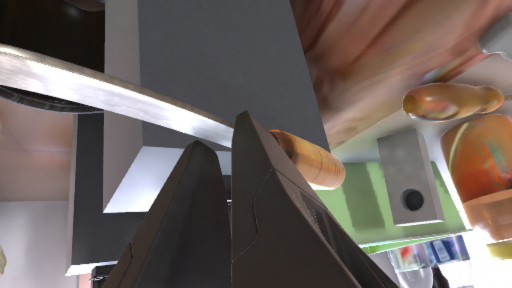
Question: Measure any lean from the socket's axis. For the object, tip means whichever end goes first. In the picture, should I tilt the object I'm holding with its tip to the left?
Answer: No
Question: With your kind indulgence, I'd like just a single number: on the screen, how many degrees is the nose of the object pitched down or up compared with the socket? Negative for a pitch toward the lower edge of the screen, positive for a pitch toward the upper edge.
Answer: +3.6°
